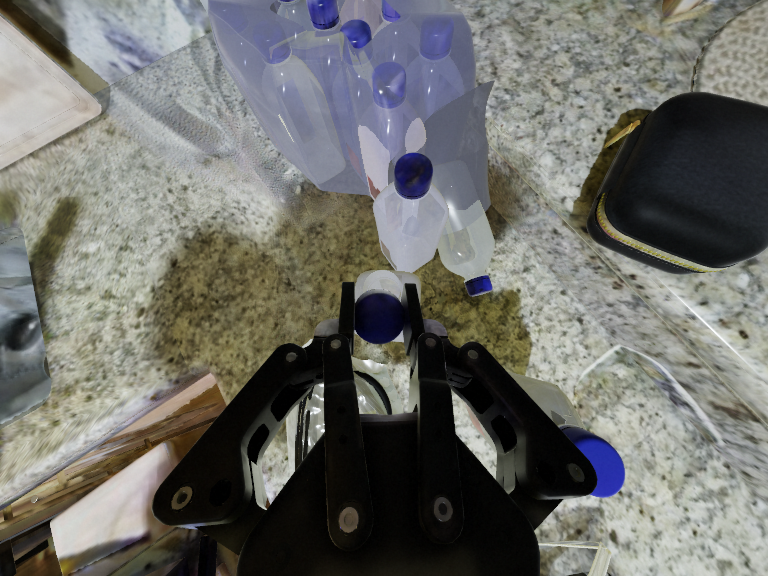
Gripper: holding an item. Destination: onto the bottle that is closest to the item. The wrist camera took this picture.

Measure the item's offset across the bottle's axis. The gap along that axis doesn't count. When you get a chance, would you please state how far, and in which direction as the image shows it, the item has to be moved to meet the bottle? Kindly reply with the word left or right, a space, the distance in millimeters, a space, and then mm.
right 2.0 mm
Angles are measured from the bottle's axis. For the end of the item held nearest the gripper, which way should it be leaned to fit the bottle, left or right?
left
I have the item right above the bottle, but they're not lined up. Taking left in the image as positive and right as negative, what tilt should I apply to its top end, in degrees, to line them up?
8°
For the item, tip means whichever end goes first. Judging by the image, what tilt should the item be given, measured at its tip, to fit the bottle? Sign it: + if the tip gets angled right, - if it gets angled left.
8°
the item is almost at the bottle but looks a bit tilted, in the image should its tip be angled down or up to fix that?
its tip should be angled down.
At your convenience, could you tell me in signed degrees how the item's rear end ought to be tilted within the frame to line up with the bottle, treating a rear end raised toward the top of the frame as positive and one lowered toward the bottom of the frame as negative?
+23°
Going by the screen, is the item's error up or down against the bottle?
The error is down on the screen.
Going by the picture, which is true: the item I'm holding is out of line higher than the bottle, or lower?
lower
